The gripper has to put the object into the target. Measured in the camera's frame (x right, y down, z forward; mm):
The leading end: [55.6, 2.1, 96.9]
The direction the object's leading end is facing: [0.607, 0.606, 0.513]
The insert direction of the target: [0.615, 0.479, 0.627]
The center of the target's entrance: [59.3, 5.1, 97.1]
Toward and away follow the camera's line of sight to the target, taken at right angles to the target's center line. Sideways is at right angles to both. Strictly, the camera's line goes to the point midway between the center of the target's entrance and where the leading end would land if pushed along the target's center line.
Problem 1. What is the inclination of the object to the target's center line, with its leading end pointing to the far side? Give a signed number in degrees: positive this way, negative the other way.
-9.8
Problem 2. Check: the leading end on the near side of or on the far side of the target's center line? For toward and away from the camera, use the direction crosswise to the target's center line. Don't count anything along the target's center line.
Far side
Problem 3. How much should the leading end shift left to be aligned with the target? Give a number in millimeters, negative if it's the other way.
-1.5
